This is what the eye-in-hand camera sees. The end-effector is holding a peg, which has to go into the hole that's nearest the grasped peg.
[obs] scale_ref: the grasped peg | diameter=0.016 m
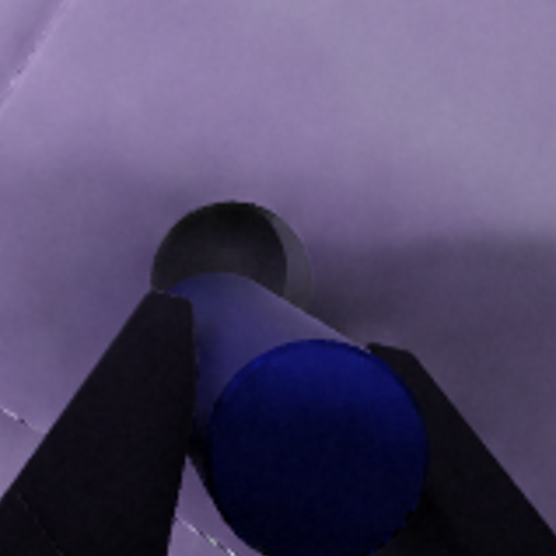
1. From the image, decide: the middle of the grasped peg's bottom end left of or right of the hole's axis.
Left

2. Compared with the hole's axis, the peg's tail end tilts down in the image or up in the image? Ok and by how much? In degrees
0.1° down

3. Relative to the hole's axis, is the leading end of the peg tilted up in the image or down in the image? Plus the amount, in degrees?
0.1° up

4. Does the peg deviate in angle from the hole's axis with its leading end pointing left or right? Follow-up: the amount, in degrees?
0.6° left

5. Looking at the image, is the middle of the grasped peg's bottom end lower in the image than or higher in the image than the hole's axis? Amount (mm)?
6.7 mm lower

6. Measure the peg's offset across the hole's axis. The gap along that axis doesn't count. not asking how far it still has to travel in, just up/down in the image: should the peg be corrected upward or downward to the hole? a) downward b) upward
b

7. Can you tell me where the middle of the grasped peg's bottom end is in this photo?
[215, 348]

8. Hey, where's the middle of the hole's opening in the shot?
[232, 281]

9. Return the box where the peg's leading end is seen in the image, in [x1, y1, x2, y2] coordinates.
[139, 271, 292, 425]

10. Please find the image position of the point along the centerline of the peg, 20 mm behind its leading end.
[248, 381]

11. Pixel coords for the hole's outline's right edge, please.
[311, 281]

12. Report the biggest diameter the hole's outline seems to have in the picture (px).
159

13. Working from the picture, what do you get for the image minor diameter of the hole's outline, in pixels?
157

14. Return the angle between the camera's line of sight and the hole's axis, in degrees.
10.3

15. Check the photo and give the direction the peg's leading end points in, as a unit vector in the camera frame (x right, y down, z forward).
[-0.04, 0.02, 1.00]

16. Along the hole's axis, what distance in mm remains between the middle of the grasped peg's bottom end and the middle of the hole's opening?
Unclear from nearly end-on: about 0 to 6 mm. A look from the side would settle it.

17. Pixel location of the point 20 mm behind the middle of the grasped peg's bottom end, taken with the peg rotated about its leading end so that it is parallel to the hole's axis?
[246, 381]

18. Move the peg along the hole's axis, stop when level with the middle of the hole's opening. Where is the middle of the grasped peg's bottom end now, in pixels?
[213, 345]
